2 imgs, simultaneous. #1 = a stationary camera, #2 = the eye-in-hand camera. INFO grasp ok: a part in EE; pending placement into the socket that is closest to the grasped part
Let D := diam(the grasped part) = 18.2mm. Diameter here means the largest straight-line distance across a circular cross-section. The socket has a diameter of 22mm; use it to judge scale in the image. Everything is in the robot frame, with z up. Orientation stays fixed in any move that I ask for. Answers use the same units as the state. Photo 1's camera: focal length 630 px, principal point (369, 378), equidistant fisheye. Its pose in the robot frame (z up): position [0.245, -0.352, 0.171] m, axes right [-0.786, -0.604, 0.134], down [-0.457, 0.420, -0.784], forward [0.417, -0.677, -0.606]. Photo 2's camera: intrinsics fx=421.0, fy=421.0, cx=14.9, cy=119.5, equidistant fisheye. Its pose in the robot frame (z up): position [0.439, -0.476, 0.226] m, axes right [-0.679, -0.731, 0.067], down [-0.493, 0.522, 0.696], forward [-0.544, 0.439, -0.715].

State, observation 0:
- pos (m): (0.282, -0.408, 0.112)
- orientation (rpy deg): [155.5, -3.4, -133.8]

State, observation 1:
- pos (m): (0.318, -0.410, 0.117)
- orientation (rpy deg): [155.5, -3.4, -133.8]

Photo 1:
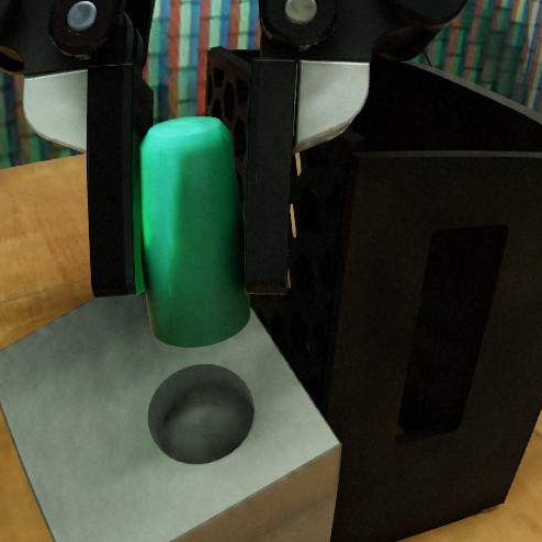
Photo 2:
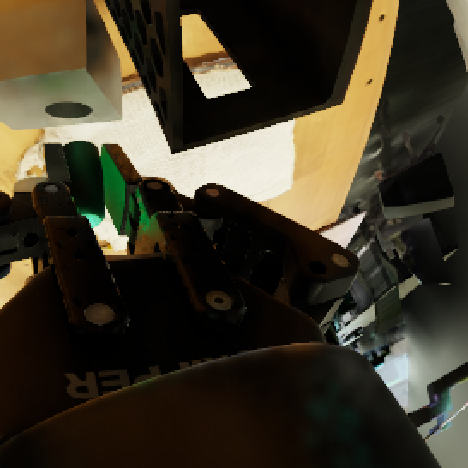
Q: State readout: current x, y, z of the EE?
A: (0.318, -0.410, 0.117)
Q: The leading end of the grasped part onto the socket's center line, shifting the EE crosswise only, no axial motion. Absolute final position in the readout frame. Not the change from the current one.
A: (0.315, -0.402, 0.113)
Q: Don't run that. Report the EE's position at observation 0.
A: (0.282, -0.408, 0.112)
